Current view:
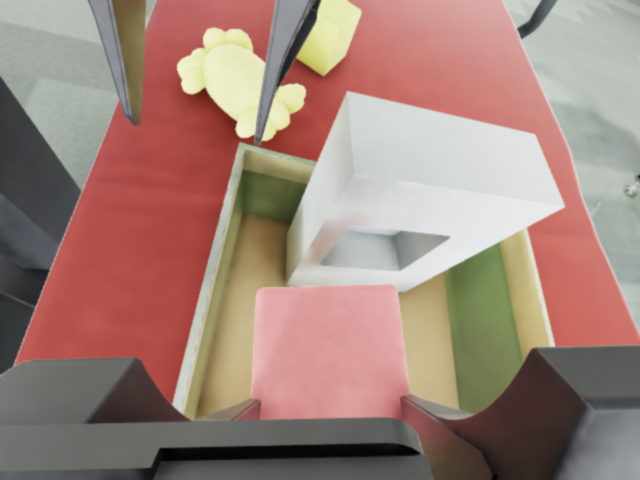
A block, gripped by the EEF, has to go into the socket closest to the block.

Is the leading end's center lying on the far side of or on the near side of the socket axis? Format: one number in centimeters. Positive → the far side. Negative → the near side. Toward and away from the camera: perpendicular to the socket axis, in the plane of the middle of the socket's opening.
-2.68

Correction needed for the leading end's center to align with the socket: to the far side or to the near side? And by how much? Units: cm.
Far side, 2.68 cm

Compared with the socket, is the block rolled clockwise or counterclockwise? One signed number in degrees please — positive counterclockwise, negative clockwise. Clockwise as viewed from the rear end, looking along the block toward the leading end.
17

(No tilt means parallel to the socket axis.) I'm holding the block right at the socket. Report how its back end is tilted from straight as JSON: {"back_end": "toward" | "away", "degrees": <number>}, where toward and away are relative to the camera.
{"back_end": "away", "degrees": 3}

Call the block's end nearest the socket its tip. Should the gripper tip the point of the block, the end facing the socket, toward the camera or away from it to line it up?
Away from it
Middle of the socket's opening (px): [379, 252]
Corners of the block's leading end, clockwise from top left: [256, 286], [396, 282], [375, 306], [276, 309]
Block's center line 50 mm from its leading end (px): [329, 405]
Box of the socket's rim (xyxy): [318, 224, 453, 271]
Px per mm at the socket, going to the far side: 0.6
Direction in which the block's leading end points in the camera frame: [-0.03, -0.93, 0.37]
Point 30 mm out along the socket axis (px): [384, 298]
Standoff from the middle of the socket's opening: 3.45 cm
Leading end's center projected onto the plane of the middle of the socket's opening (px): [324, 238]
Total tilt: 3°
